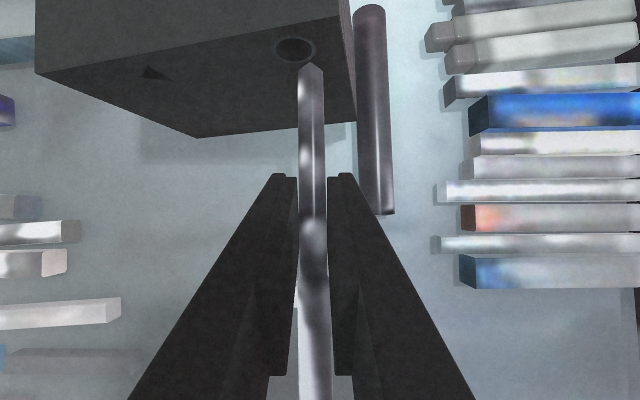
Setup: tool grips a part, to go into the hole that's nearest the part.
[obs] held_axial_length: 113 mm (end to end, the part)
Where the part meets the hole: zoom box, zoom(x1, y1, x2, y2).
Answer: zoom(180, 0, 360, 180)
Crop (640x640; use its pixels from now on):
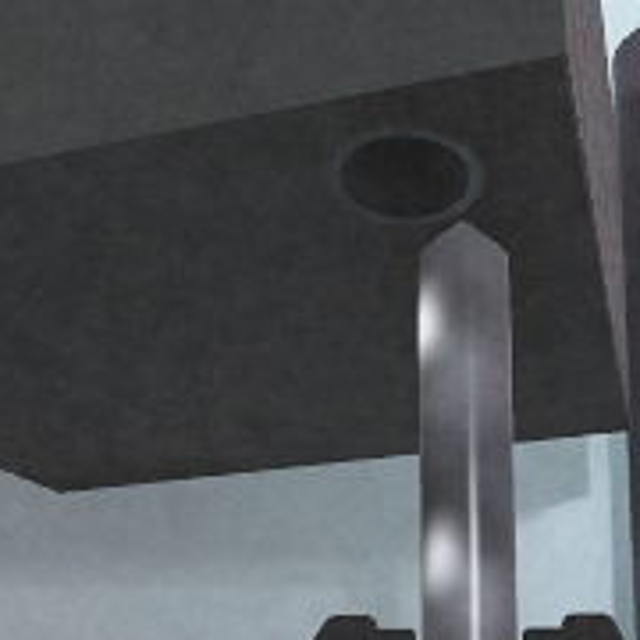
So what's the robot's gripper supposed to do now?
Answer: Shift the part 4.9 mm to the left. Then guide it straight in.
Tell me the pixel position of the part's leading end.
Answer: (462, 224)
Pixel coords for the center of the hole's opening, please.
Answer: (405, 179)
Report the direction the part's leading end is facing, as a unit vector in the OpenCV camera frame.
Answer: [-0.02, -1.00, 0.05]
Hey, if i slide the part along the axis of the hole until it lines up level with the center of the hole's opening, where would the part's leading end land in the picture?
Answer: (461, 183)
